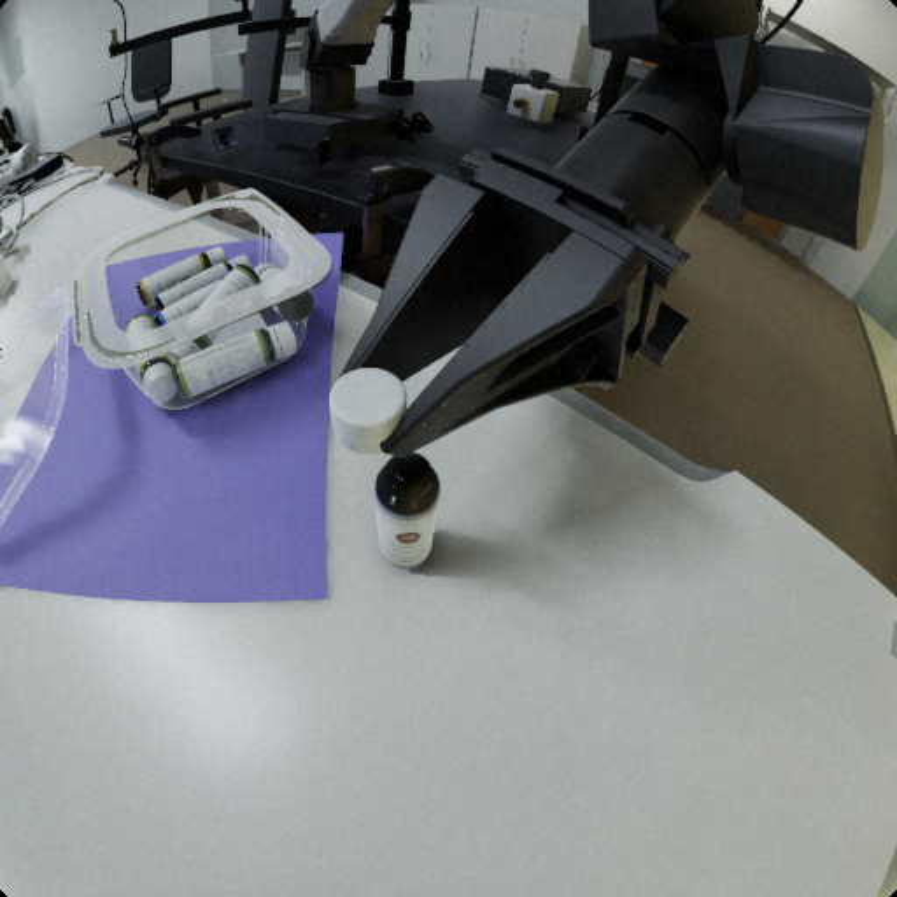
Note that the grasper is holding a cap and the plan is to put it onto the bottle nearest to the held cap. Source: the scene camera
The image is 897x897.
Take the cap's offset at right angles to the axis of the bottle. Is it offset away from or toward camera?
Away
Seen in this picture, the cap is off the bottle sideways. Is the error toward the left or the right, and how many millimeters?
Toward the left, 12 mm
